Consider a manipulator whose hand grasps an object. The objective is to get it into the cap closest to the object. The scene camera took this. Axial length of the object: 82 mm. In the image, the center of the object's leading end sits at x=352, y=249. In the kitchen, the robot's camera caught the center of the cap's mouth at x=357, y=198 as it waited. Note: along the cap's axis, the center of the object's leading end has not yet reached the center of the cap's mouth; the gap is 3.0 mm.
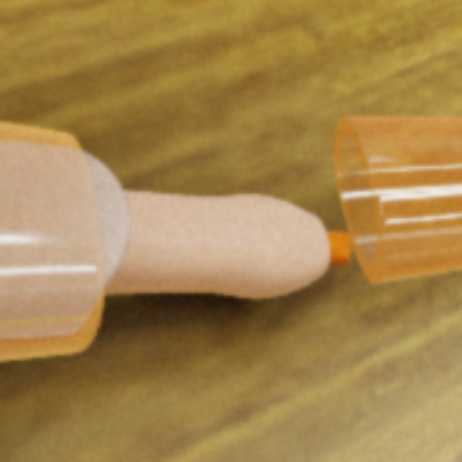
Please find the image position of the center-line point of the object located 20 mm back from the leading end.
x=200, y=244
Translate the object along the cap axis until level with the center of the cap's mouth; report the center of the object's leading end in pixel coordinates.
x=374, y=246
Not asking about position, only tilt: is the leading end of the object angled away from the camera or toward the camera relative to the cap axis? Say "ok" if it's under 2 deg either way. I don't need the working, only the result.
Away
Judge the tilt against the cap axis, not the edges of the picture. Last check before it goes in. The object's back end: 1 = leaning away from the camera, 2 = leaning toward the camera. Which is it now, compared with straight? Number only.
2
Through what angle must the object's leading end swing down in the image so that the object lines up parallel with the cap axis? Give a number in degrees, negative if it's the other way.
-7
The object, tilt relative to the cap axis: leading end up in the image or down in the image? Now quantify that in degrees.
Down, 7 deg
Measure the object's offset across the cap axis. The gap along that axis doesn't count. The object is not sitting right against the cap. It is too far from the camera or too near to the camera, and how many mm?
Too near to the camera, by 5.3 mm.
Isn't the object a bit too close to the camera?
Yes
